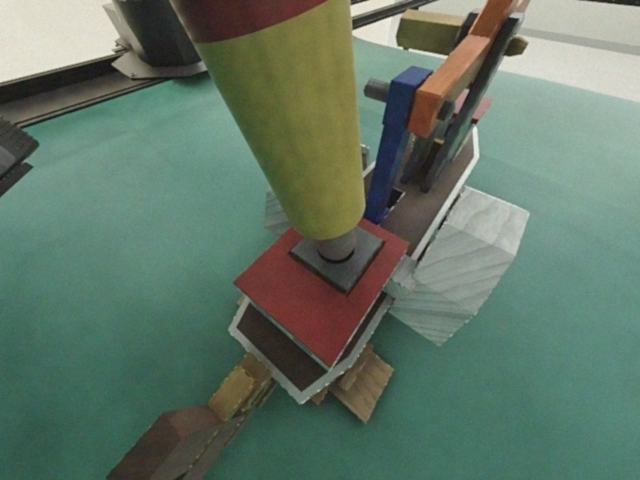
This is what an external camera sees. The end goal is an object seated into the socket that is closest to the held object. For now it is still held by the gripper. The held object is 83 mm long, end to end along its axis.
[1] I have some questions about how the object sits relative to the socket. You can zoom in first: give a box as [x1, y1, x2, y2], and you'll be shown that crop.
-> [240, 130, 430, 320]
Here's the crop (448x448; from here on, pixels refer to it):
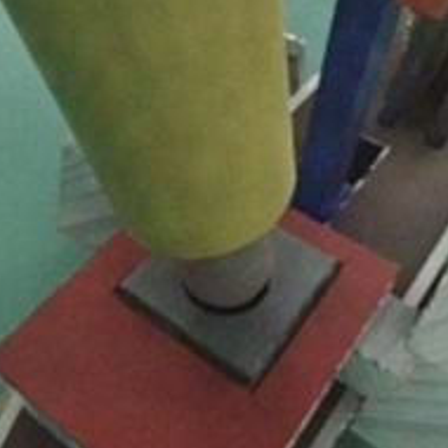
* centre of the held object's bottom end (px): (229, 273)
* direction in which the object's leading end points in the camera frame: [0.22, 0.54, 0.81]
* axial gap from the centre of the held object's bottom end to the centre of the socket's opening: 3.7 mm
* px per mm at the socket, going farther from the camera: 5.2
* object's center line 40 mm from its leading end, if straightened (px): (248, 35)
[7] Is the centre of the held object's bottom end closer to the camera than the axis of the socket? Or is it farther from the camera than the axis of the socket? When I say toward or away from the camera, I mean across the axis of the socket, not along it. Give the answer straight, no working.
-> closer
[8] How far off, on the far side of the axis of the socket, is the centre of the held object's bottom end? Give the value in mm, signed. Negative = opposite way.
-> -1.8
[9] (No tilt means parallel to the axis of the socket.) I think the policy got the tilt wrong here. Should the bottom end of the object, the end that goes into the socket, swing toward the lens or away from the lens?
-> toward
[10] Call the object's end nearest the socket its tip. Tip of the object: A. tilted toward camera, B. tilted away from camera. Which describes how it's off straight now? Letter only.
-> B
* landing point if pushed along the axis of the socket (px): (228, 285)
